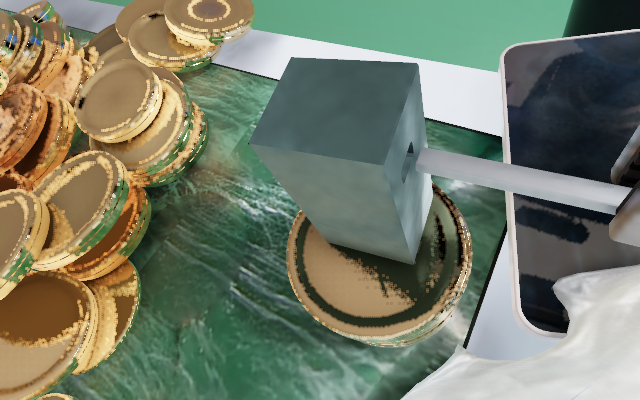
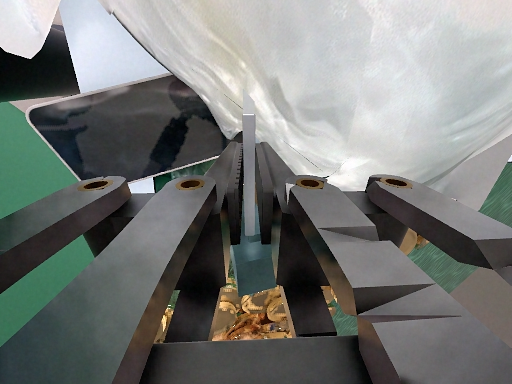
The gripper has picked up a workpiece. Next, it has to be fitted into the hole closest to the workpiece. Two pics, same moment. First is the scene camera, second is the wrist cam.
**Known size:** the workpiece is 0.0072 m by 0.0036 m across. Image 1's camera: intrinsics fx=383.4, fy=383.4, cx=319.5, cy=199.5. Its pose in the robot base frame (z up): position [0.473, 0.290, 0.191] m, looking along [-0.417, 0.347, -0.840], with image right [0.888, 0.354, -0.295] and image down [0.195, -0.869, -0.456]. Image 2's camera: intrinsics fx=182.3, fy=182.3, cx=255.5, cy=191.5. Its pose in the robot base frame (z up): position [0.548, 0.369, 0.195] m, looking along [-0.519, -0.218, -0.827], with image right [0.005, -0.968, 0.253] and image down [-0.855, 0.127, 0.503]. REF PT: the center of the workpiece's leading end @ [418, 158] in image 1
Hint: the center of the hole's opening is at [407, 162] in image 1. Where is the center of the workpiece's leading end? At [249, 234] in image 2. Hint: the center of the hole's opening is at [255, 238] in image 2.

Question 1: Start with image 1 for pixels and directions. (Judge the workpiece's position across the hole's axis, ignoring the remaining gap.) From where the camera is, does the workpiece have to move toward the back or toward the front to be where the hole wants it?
front
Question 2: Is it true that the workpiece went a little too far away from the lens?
Yes
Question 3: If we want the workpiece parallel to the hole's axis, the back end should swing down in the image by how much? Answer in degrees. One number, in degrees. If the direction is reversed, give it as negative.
-3
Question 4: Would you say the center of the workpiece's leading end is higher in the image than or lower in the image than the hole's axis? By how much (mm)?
higher, 1.6 mm
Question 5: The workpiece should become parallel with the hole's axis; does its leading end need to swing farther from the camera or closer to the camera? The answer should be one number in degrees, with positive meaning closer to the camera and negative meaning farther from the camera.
-3
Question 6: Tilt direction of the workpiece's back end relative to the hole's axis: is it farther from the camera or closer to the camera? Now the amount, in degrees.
farther, 3°
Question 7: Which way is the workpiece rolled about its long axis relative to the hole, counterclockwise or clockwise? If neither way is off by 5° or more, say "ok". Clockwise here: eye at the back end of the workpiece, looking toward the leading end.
clockwise
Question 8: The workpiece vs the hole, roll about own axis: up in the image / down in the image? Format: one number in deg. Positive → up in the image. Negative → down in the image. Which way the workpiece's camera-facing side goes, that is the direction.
12
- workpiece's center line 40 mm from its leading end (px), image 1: [580, 192]
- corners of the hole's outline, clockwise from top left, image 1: [411, 138], [414, 153], [403, 186], [400, 172]
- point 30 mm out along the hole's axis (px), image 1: [528, 181]
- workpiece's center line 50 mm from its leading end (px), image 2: [249, 171]
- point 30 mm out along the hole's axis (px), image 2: [255, 205]
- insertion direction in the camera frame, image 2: [-0.01, 0.85, 0.52]
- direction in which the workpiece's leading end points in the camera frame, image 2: [-0.01, 0.89, 0.45]
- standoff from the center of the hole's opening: 1.8 mm
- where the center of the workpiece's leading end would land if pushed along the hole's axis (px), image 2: [249, 236]
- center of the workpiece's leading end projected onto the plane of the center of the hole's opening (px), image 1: [412, 157]
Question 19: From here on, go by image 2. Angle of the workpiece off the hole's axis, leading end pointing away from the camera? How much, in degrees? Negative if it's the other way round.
-4
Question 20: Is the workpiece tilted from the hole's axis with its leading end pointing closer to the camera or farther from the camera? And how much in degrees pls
closer, 4°
